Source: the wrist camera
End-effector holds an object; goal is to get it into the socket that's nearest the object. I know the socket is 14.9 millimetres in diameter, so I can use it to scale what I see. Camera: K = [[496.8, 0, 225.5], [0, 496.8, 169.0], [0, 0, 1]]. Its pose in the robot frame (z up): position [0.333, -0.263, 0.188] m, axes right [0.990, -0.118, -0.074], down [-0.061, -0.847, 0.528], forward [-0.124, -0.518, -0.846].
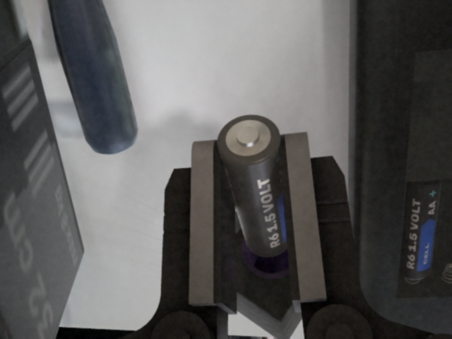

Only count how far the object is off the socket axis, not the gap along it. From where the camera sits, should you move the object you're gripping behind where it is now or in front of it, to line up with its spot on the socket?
In front
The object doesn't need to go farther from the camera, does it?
No, it doesn't.
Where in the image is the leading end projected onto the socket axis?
[270, 243]
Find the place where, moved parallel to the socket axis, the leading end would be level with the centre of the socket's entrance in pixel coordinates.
[269, 241]
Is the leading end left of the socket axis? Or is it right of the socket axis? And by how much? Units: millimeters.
0 mm
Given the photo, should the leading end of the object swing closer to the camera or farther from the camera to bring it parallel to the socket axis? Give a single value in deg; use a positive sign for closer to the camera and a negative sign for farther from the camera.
-6
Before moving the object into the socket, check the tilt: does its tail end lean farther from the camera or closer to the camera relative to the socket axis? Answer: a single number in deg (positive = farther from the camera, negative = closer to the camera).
6
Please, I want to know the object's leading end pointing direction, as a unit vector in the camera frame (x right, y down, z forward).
[0.16, 0.56, 0.81]
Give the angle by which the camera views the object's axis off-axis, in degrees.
27°
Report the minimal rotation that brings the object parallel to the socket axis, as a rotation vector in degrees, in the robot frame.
[6, 1, -1]
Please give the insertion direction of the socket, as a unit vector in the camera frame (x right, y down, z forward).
[0.14, 0.47, 0.87]
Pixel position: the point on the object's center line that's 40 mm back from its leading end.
[252, 159]
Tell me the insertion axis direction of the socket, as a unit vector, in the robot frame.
[0.00, -0.87, -0.50]
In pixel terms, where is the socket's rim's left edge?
[247, 253]
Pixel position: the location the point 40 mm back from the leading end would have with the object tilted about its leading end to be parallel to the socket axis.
[257, 175]
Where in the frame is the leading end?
[268, 236]
